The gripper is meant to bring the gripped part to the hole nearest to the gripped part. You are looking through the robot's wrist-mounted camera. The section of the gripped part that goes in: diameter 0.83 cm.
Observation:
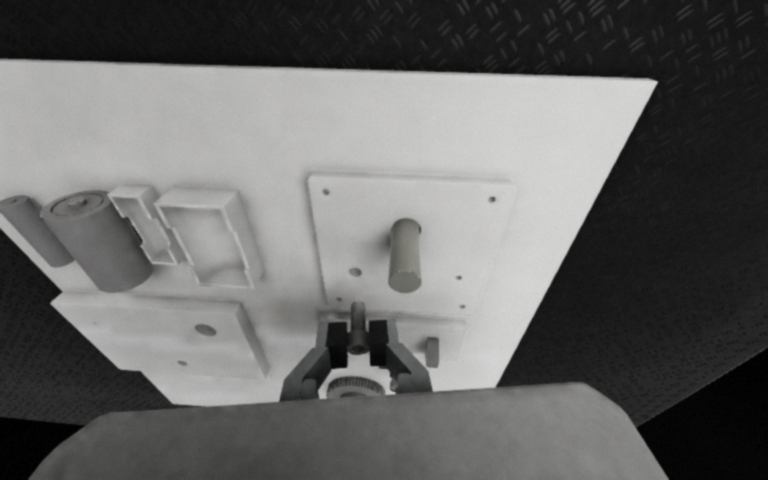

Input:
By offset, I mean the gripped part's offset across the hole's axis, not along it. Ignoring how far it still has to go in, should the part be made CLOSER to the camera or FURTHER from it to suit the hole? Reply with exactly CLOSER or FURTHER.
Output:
FURTHER
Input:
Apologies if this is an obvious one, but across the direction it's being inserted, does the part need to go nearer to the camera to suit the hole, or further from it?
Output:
further
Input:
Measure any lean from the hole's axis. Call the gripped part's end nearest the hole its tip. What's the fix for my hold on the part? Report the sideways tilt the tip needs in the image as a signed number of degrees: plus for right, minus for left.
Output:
8°
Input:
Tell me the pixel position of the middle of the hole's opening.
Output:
(355, 272)
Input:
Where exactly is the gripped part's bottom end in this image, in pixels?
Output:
(358, 305)
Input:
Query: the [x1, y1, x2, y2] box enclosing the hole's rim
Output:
[349, 267, 361, 276]
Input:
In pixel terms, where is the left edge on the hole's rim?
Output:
(349, 271)
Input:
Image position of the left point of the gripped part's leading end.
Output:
(351, 304)
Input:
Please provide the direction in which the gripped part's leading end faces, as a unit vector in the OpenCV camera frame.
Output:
[-0.07, -0.66, 0.75]
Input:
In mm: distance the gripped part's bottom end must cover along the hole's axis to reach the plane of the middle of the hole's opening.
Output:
29 mm
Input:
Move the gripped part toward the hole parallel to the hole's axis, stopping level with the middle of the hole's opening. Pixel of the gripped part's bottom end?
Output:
(363, 271)
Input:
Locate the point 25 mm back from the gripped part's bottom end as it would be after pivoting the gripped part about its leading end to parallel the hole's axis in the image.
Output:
(352, 342)
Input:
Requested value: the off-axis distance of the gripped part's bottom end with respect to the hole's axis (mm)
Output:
6 mm
